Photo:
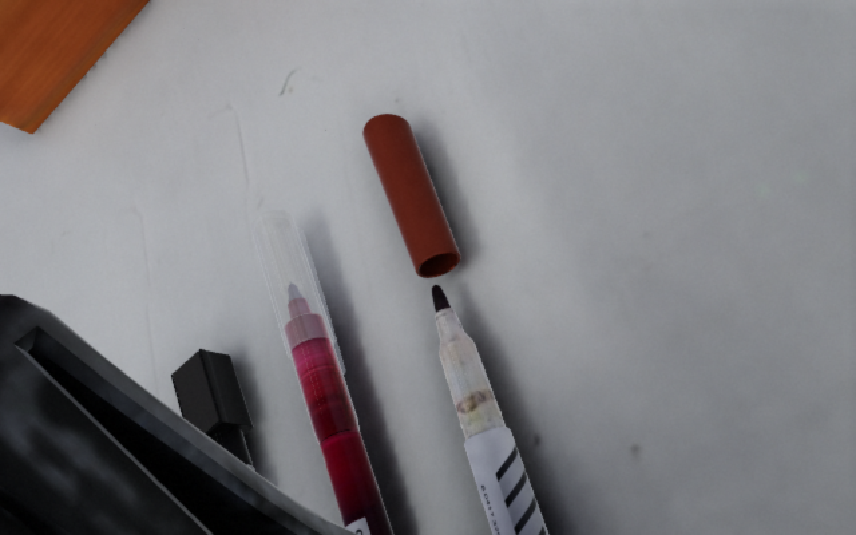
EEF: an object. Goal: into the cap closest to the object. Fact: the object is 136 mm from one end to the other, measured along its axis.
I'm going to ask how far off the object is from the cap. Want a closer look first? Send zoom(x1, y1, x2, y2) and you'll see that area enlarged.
zoom(320, 220, 530, 430)
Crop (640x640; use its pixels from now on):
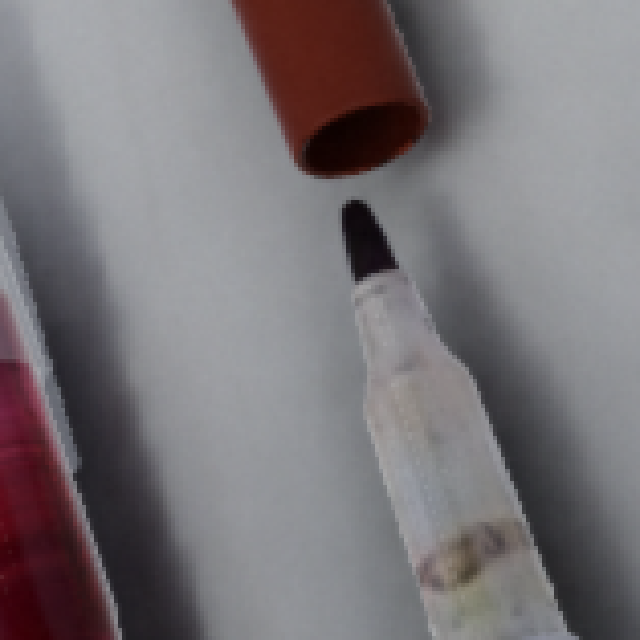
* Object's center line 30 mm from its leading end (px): (478, 573)
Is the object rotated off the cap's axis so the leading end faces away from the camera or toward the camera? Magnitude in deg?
Away, 0.4°
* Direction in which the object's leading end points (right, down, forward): [-0.29, -0.84, 0.46]
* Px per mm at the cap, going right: 13.4
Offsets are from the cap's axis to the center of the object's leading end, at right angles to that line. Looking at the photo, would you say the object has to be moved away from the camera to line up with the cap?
No
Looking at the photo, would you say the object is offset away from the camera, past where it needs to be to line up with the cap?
Yes
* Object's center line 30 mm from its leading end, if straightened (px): (492, 568)
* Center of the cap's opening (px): (363, 140)
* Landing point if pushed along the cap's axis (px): (336, 161)
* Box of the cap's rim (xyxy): [305, 105, 421, 174]
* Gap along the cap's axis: 3.5 mm
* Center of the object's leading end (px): (351, 201)
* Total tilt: 1.9°
